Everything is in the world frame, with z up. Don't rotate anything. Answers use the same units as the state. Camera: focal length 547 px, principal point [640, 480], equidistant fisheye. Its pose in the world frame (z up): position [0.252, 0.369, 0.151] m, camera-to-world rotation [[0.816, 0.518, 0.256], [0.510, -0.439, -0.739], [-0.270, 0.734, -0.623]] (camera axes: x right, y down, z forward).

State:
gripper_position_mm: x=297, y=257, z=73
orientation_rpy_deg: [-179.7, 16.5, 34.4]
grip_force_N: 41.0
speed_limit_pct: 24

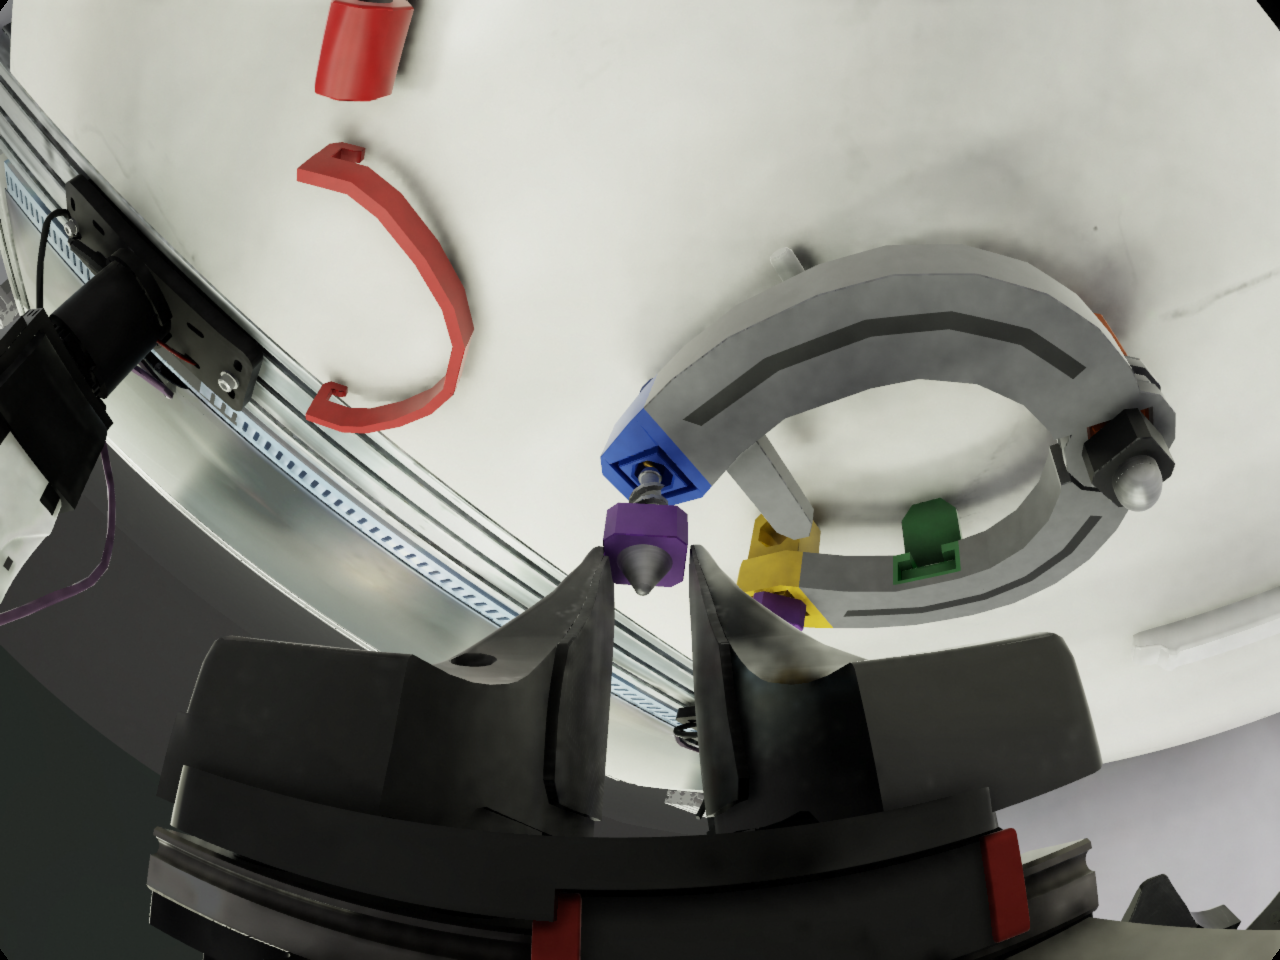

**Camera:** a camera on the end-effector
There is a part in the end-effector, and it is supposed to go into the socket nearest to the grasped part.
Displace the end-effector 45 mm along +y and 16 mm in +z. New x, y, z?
x=297, y=302, z=89
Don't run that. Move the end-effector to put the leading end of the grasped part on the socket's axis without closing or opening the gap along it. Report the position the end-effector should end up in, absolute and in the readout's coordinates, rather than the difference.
x=299, y=254, z=73
